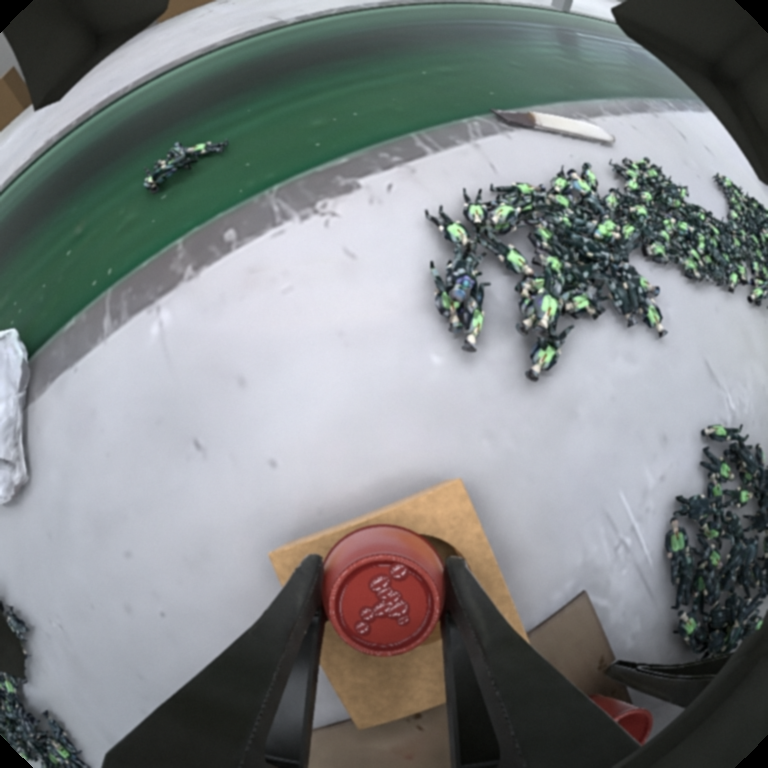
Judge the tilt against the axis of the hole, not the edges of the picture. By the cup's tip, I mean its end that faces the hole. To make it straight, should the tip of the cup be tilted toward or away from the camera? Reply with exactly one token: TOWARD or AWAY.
TOWARD

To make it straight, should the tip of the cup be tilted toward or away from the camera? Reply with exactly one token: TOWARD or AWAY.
TOWARD

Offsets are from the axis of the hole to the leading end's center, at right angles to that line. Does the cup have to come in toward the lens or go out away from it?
out

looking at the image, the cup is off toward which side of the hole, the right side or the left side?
the left side
